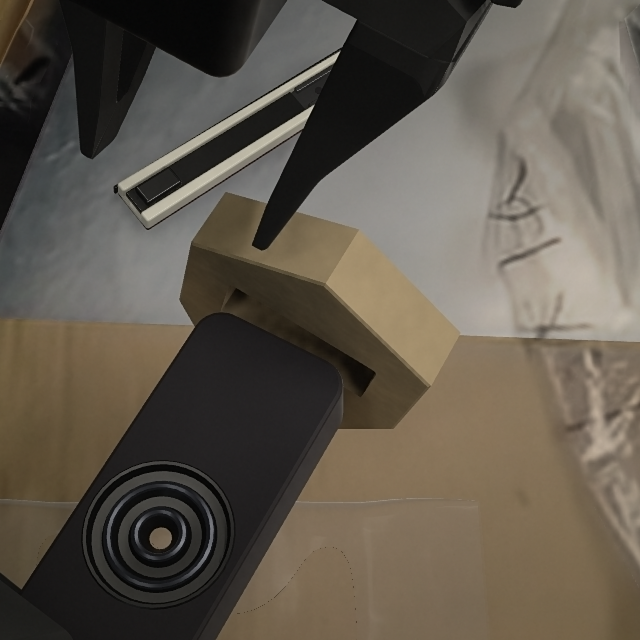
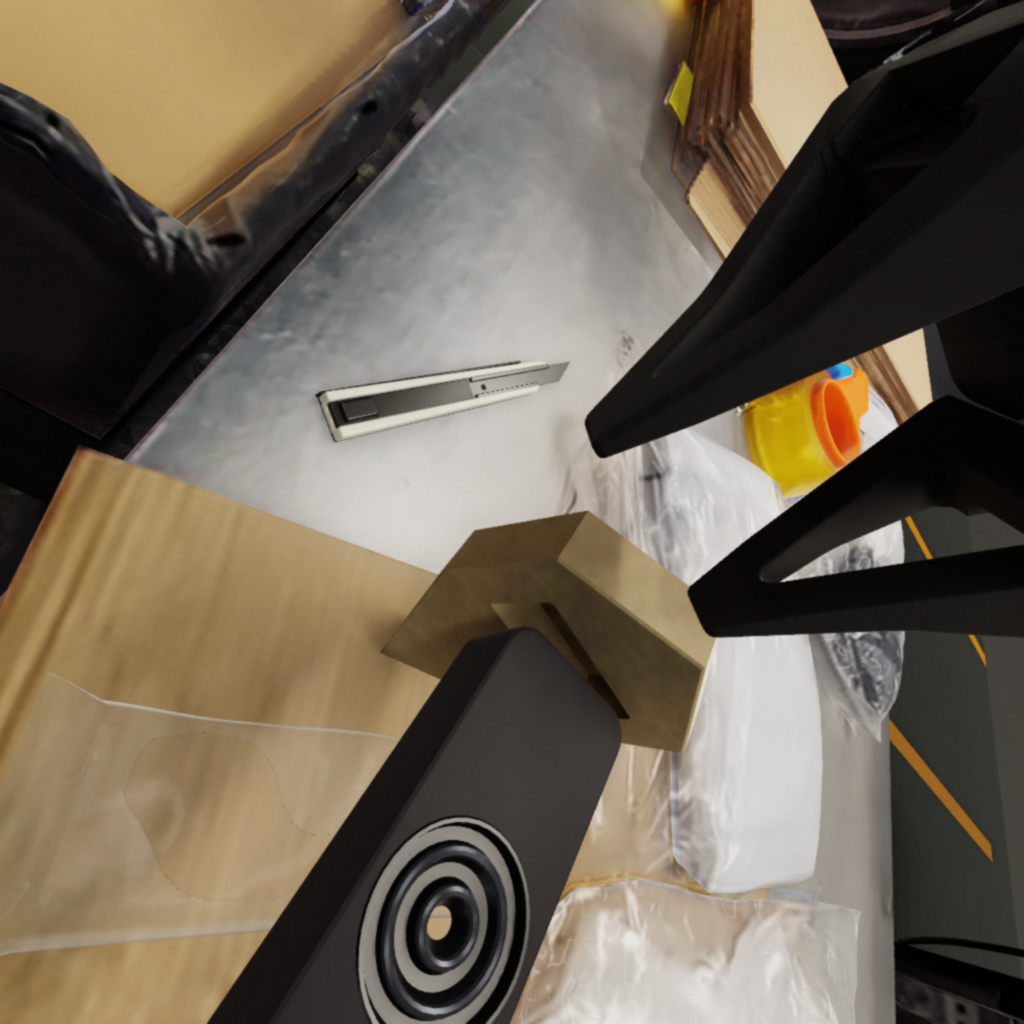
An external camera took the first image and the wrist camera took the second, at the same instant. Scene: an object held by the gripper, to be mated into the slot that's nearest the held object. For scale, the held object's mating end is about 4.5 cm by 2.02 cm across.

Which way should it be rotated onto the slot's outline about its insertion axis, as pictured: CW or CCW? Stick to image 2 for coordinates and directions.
CW

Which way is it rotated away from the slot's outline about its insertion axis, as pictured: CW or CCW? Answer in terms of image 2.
CCW

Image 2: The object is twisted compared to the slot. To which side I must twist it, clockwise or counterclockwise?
Clockwise

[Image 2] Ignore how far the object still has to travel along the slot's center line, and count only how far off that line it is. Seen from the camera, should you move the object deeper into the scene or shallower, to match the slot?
Deeper

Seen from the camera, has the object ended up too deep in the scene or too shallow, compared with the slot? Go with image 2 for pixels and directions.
Too shallow

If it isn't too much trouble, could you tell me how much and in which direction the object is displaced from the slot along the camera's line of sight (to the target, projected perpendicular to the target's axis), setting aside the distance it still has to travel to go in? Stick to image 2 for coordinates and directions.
2 mm toward the camera
